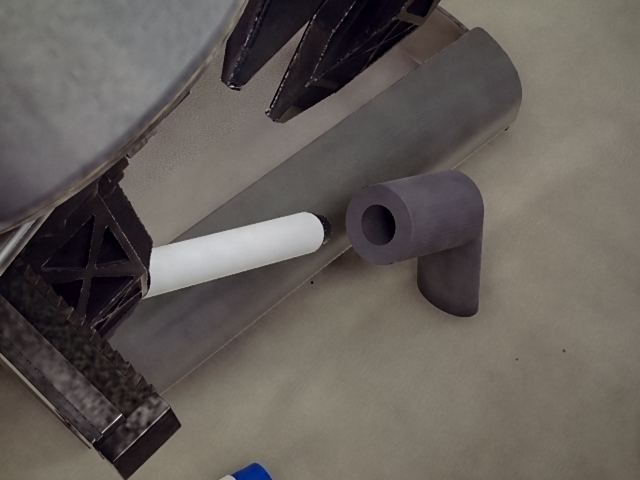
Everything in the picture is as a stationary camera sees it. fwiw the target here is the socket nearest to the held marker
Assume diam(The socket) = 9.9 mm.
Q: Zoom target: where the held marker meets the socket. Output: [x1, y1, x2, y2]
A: [240, 110, 460, 330]
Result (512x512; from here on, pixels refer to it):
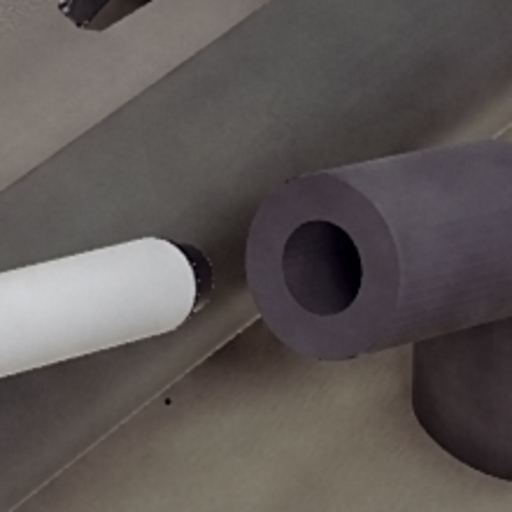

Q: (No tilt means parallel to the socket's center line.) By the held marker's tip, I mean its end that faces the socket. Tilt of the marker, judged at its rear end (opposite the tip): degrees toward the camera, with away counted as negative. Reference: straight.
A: 5°

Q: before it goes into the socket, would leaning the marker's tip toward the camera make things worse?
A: no
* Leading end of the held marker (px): (183,277)
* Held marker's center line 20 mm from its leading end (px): (73,306)
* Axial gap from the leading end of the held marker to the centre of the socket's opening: 23.4 mm
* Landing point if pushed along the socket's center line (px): (319,246)
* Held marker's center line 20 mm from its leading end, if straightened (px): (58,306)
